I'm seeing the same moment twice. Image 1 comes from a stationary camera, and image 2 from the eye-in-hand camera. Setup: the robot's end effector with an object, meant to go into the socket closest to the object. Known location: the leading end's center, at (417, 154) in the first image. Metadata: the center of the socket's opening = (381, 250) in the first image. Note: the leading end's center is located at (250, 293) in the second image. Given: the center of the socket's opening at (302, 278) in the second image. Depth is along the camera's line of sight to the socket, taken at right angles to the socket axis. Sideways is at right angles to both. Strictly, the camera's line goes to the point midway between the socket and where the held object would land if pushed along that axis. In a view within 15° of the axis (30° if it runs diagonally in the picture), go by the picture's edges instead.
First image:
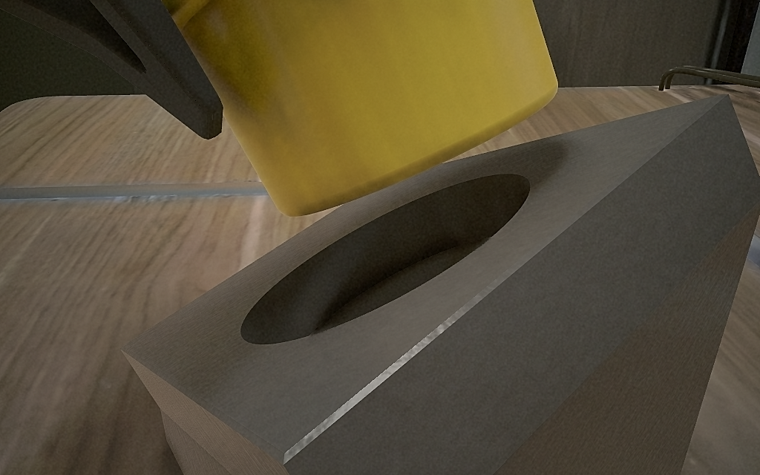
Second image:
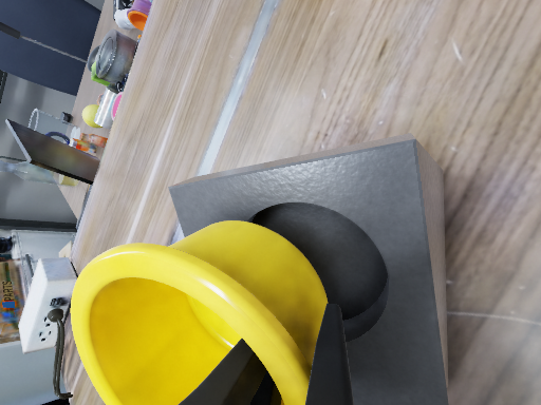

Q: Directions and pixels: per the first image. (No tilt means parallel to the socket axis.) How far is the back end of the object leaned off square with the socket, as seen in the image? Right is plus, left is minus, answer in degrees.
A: 3°
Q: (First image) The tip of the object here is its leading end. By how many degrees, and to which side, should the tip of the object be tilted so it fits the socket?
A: 3° to the right
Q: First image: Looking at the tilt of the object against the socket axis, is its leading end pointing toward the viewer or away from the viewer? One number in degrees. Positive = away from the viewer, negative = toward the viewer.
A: -2
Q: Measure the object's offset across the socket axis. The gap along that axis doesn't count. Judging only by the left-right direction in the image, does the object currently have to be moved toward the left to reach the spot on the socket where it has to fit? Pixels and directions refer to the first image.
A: Yes
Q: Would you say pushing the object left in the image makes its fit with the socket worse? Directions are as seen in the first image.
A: No
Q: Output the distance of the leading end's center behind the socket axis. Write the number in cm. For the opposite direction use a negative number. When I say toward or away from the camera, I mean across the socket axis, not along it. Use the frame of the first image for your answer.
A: 0.8
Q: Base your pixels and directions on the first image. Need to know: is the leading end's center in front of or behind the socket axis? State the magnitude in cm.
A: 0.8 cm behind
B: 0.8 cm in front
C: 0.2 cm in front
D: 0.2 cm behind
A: A
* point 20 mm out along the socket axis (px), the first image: (338, 170)
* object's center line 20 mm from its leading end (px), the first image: (381, 72)
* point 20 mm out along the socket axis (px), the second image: (289, 306)
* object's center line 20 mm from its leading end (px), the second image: (225, 325)
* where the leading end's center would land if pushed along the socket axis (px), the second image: (262, 276)
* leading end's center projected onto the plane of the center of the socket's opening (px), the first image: (444, 208)
